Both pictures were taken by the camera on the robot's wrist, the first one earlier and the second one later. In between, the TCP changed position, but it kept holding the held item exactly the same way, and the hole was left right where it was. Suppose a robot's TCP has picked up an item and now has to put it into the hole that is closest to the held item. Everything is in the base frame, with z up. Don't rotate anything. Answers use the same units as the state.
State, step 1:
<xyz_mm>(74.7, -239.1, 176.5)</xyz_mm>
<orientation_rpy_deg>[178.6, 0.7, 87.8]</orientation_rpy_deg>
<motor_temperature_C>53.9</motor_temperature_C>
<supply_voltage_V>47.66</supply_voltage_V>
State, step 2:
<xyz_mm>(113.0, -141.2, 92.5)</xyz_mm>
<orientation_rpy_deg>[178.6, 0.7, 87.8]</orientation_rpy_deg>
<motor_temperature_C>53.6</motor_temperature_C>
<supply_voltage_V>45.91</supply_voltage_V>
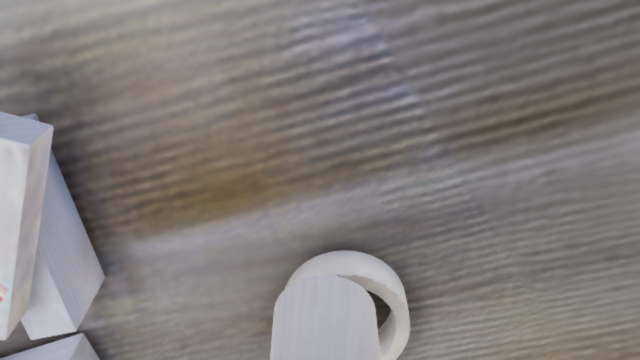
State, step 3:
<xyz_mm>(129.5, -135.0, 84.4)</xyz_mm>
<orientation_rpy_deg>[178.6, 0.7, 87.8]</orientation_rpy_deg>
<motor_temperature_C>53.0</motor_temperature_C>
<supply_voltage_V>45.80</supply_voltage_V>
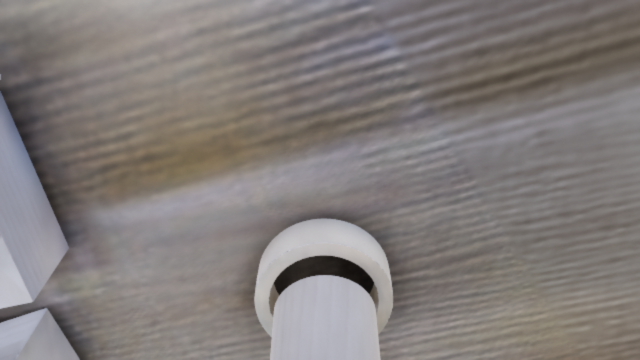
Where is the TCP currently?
(129.5, -135.0, 84.4)
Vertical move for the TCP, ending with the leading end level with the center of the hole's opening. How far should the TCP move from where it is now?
(0.0, 0.0, -2.9)
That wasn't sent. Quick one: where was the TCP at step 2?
(113.0, -141.2, 92.5)
